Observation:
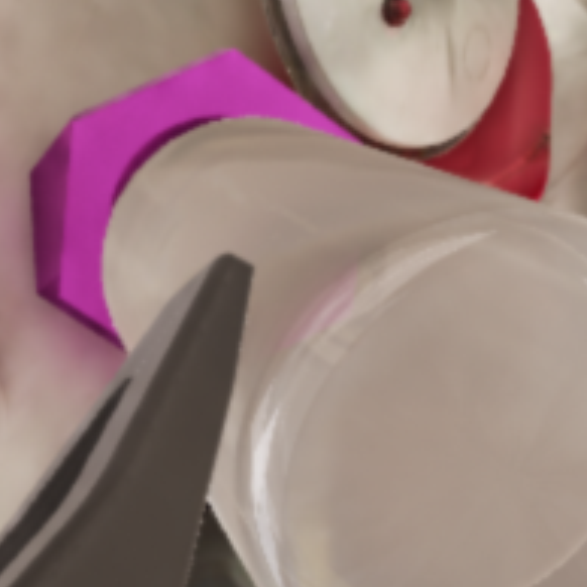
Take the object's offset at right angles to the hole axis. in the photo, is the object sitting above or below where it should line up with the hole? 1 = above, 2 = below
1
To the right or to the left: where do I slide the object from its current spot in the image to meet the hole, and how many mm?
To the right, 7.1 mm
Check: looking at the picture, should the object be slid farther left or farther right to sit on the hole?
Farther right
